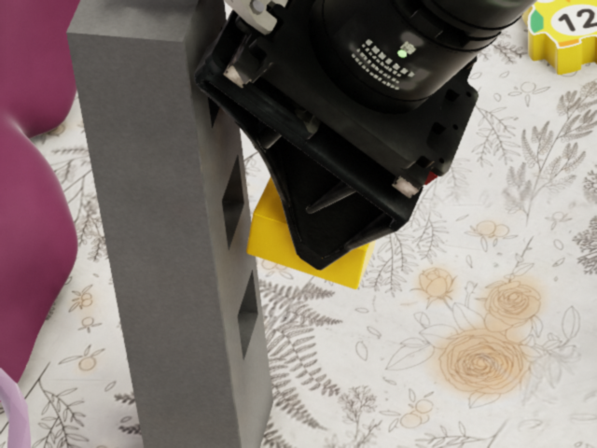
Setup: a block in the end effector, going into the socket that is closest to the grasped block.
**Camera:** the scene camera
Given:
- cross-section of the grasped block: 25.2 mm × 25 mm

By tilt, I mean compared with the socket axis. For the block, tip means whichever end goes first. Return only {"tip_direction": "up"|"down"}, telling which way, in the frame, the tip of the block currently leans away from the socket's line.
{"tip_direction": "up"}
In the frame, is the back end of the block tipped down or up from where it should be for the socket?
down
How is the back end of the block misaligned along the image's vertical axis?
Tilted down
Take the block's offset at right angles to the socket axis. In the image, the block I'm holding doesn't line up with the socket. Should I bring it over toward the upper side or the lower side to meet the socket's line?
upper
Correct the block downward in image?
No
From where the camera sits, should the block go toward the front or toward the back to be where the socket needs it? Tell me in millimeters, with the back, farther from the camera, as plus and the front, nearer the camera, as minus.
-6.6 mm
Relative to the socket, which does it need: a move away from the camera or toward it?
toward
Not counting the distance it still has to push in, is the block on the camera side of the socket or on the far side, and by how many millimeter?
On the far side, 6.6 mm.
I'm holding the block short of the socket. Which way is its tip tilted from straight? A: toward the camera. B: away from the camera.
A
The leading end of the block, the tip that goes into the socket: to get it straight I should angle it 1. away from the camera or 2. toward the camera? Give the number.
1
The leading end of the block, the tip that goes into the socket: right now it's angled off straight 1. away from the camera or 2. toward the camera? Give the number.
2
